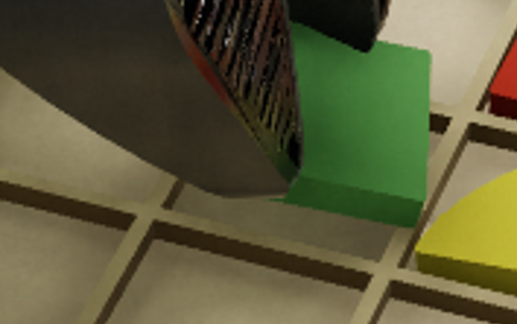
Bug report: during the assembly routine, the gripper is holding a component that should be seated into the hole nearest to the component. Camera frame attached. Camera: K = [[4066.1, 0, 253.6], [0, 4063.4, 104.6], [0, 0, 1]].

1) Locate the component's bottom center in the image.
(312, 131)

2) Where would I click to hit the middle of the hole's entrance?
(308, 162)

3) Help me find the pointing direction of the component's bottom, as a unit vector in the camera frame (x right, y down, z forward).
[-0.23, 0.70, 0.67]

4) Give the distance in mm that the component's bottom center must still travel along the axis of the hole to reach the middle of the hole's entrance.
5.4 mm

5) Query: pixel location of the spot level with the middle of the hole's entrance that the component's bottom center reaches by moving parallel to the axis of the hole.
(312, 164)

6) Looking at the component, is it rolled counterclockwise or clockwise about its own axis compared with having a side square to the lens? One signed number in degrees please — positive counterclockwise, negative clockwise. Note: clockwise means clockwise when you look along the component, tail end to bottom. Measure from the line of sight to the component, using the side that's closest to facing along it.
10

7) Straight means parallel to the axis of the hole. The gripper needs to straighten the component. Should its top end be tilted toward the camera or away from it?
away

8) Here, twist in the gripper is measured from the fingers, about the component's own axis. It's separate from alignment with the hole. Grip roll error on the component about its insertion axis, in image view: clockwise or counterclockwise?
counterclockwise

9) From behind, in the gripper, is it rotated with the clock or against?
against

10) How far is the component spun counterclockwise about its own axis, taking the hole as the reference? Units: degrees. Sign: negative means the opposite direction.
17

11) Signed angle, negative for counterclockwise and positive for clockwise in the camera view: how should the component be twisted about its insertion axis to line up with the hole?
17°
